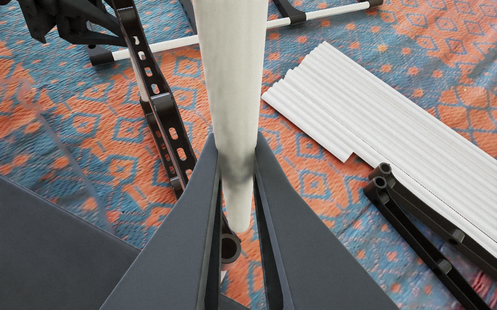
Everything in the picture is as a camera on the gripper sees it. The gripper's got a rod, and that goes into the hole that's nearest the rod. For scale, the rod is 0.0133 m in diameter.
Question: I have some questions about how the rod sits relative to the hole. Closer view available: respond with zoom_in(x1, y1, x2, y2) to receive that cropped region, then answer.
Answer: zoom_in(190, 180, 290, 280)
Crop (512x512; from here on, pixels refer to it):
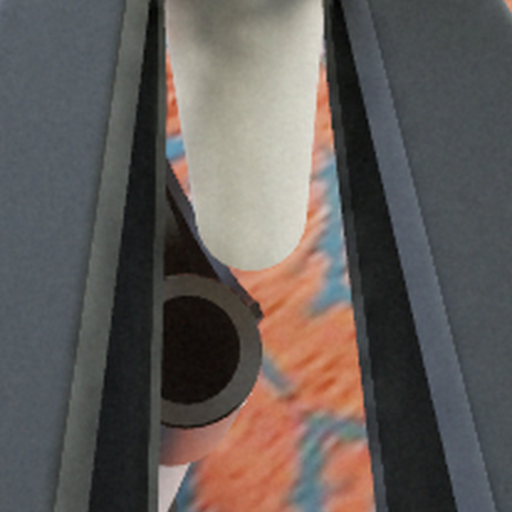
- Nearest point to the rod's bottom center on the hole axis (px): [197, 313]
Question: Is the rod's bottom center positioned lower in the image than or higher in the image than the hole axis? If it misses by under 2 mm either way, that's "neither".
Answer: Higher
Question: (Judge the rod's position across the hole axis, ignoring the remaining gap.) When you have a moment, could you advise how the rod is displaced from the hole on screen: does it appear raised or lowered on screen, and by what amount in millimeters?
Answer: Raised, 11.9 mm
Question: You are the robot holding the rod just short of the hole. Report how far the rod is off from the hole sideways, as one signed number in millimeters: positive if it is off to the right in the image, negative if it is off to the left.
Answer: +6.1 mm
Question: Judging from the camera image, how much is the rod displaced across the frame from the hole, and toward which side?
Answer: 6.1 mm toward the right
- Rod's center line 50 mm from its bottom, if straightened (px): [302, 63]
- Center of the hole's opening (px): [187, 349]
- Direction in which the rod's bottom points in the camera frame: [-0.02, 0.45, 0.89]
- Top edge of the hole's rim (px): [189, 295]
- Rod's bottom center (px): [251, 215]
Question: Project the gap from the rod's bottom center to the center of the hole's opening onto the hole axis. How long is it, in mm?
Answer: Can't tell exactly when looking along the axis: probably 3 to 25 mm. A look from the side would settle it.
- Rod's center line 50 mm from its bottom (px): [246, 78]
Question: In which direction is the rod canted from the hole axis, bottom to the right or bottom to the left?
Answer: Right
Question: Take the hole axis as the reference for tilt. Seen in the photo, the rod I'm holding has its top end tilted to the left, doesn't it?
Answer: Yes
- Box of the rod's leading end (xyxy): [196, 161, 306, 270]
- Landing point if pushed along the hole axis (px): [236, 258]
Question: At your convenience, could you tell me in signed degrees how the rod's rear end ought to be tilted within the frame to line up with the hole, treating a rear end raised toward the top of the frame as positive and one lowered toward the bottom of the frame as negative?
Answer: +2°
